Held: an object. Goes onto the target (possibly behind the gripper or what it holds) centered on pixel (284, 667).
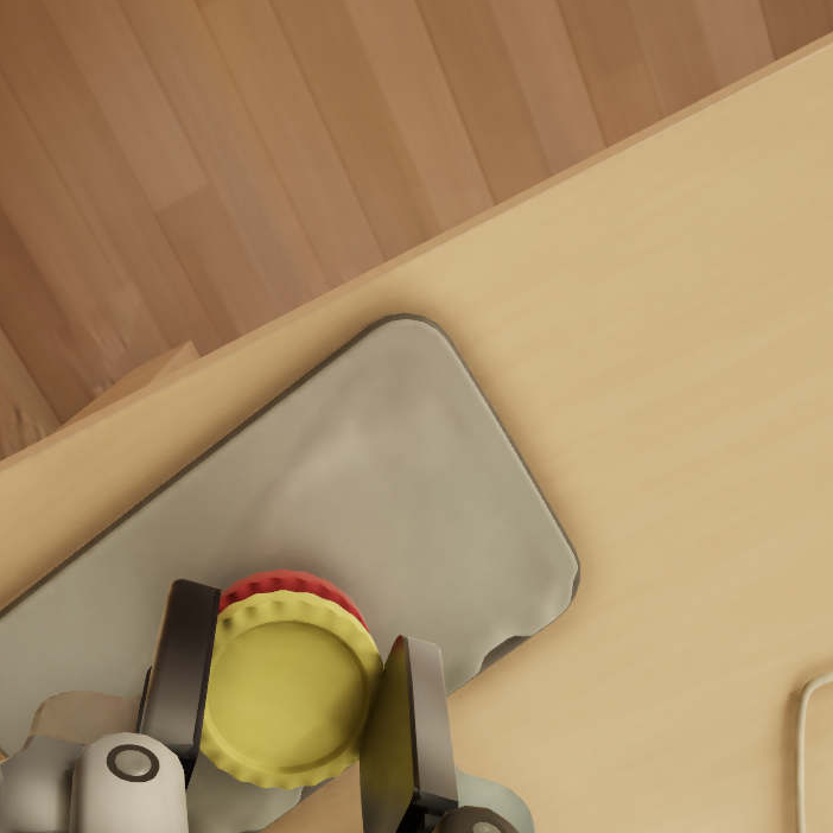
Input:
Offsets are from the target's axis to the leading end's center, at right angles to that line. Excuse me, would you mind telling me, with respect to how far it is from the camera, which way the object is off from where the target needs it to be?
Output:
Too near the camera
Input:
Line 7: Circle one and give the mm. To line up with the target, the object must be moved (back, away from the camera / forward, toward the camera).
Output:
Back, away from the camera, 2.4 mm
